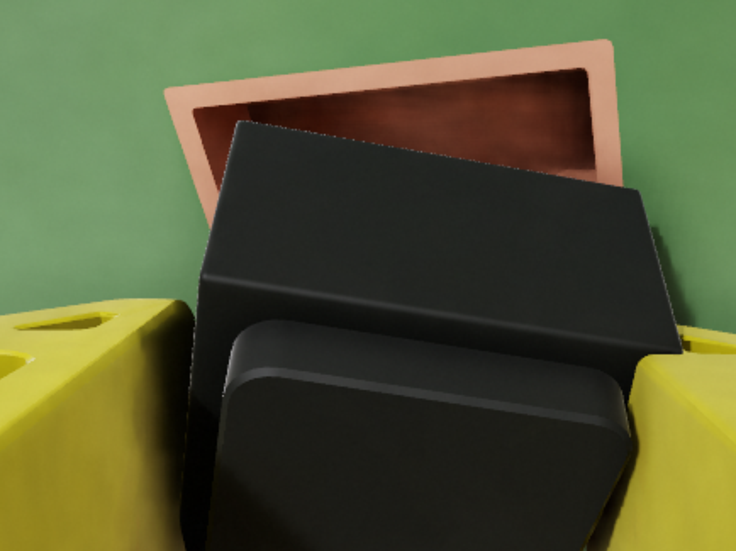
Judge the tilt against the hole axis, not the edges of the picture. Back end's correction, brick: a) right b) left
b

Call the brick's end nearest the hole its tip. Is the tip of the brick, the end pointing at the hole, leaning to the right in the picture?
No

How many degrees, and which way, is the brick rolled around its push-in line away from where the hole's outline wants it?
23° clockwise.

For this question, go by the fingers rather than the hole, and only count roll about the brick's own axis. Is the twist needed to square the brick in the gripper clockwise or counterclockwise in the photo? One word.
counterclockwise

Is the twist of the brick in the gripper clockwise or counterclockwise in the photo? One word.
clockwise

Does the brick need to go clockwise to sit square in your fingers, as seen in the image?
No
